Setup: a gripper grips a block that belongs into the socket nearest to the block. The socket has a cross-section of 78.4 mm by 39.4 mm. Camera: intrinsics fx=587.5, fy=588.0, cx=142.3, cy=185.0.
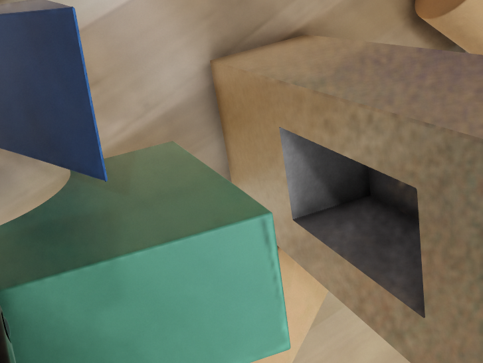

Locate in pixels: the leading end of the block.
(223, 226)

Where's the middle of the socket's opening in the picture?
(340, 207)

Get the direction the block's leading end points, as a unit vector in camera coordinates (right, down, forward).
[0.95, -0.26, 0.17]

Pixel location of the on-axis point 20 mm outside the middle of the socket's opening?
(284, 225)

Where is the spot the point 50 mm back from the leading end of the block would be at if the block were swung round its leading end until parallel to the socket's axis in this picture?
(56, 279)

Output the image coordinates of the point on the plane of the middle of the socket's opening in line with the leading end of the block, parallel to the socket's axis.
(356, 185)

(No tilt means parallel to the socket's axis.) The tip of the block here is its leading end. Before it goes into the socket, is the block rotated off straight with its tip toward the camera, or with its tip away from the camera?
It's rotated with its tip away from the camera.

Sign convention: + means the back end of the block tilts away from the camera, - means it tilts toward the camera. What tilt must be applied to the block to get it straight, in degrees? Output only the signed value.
+2

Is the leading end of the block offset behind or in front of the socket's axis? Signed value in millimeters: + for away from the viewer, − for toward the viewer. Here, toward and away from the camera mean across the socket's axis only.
-15.2

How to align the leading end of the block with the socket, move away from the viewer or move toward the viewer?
Away

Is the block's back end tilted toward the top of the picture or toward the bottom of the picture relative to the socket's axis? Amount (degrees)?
Up, 1°

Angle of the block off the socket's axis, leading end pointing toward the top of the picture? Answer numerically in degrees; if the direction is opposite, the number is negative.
-1

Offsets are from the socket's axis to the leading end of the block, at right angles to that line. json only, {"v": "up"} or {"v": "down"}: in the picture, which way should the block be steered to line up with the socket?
{"v": "down"}

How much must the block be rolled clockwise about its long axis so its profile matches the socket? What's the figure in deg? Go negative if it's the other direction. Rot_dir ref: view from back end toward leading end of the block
0
